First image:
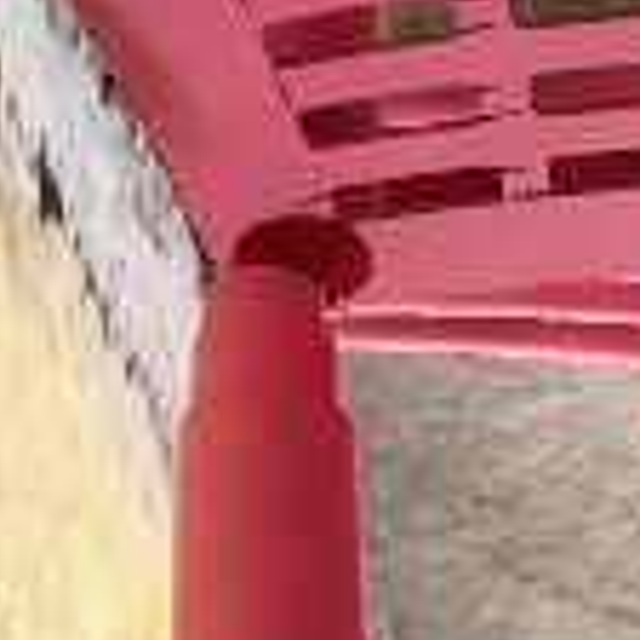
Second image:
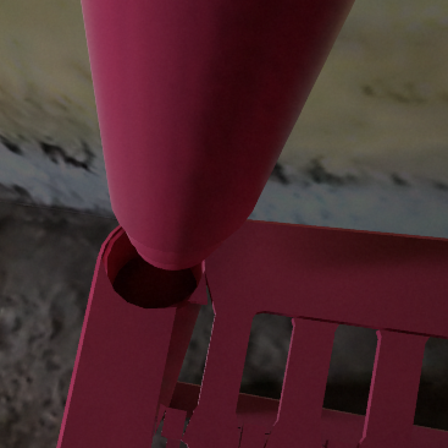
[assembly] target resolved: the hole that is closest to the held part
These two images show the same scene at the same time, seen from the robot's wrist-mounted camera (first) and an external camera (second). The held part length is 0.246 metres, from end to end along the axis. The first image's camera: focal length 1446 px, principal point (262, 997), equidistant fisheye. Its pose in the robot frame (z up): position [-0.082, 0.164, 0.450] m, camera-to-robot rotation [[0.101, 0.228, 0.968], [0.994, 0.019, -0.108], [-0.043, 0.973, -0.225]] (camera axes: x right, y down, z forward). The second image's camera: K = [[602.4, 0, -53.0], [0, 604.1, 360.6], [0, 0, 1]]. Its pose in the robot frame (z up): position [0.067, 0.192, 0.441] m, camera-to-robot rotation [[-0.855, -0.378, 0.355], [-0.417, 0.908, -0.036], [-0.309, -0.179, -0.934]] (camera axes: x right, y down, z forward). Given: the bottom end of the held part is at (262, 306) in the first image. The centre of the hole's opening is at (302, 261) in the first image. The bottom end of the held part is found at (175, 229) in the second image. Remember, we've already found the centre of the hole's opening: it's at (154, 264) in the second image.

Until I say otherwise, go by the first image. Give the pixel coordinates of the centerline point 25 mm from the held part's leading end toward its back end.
(265, 441)
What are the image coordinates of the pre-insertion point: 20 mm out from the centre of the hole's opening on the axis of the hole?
(297, 364)
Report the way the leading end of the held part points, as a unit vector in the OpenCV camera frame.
[-0.01, -0.97, 0.26]
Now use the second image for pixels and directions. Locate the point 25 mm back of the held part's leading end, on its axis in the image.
(182, 183)
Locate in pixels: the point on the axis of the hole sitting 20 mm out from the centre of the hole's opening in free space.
(155, 231)
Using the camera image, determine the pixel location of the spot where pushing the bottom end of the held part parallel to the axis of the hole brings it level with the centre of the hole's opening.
(173, 246)
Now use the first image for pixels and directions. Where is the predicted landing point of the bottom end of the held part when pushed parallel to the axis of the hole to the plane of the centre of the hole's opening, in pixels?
(265, 252)
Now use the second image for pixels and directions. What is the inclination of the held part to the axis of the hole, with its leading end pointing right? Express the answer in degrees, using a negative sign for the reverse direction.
0
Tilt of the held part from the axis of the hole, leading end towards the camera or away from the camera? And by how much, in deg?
4° away
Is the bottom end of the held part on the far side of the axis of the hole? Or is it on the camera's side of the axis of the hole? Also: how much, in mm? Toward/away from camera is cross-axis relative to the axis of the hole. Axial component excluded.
4.2 mm to the far side
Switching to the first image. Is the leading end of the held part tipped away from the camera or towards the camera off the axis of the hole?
Away
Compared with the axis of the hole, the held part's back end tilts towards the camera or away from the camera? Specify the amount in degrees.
2° towards
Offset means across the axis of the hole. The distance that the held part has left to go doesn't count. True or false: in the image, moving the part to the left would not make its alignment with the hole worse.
False
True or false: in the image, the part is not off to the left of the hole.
False
